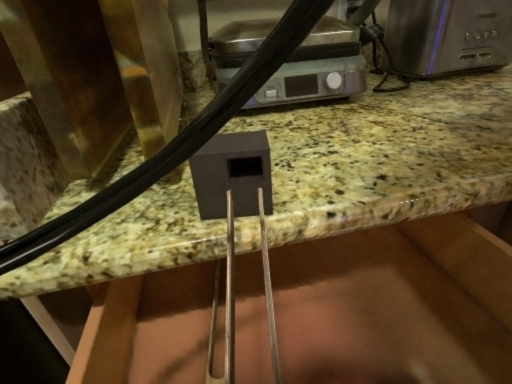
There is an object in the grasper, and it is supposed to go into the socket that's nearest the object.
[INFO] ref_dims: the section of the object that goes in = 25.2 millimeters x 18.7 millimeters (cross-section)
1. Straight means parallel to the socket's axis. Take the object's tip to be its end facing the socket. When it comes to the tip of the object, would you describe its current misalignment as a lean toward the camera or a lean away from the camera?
Toward
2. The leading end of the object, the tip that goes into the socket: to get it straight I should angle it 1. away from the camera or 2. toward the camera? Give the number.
1
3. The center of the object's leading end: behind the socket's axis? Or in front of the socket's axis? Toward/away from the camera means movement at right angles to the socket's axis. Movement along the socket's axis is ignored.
behind
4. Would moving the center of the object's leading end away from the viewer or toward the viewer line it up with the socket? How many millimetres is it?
toward, 6 mm
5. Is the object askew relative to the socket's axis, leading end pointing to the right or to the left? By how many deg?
0°
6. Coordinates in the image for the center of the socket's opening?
[245, 170]
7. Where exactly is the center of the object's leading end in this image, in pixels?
[245, 196]
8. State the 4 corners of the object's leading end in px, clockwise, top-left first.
[227, 189], [261, 186], [262, 203], [229, 206]
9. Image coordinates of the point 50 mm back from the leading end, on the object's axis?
[247, 255]
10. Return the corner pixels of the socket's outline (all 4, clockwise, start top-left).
[226, 159], [262, 156], [263, 180], [229, 183]
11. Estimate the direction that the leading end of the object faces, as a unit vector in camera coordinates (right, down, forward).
[-0.06, -0.70, 0.71]
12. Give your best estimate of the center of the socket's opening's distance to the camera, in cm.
23.3 cm
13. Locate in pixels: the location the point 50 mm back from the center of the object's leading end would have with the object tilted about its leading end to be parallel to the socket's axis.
[247, 241]
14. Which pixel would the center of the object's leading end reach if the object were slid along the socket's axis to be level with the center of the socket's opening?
[244, 177]
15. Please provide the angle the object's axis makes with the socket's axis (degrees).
14°
